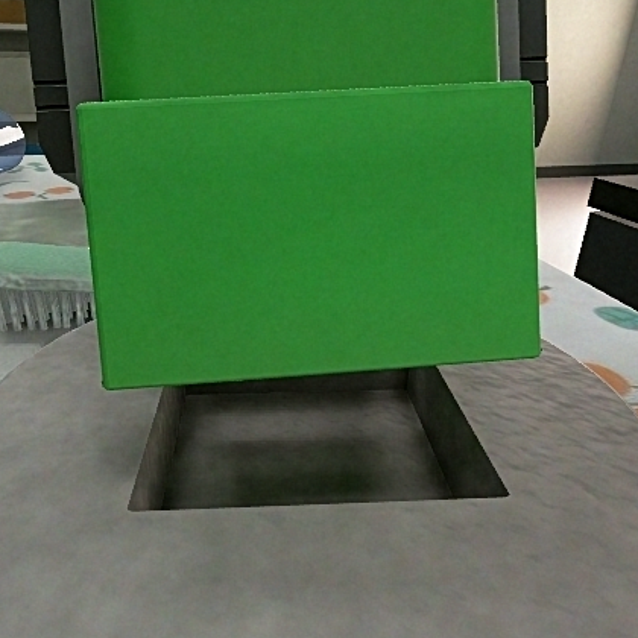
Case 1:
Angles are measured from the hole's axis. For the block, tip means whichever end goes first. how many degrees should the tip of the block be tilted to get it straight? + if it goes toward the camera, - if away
-22°

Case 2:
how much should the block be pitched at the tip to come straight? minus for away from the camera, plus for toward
-22°

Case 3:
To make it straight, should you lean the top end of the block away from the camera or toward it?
toward

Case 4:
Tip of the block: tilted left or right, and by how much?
Right by 5°

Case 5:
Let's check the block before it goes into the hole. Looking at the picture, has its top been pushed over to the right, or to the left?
Left

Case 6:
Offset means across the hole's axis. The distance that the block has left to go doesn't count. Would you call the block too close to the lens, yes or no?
Yes
